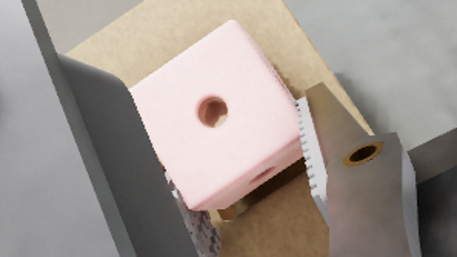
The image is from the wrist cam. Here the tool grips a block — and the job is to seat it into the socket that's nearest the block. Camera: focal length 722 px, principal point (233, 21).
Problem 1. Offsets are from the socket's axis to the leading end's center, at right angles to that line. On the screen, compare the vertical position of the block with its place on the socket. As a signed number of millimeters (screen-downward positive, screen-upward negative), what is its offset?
-2.5 mm
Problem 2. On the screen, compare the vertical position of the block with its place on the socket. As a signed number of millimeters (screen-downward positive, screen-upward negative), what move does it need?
+2.5 mm
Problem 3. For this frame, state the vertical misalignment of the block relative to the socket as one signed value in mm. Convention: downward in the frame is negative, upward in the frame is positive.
+2.5 mm
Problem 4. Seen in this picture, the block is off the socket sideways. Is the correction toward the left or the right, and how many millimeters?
Toward the right, 0.8 mm
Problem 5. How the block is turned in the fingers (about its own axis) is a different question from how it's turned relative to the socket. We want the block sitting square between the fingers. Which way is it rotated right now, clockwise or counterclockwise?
Right now it's rotated counterclockwise, by 8°.
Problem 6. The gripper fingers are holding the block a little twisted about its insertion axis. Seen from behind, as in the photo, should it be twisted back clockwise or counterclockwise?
Clockwise
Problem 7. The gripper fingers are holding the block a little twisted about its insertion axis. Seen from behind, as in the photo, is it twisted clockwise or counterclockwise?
Counterclockwise
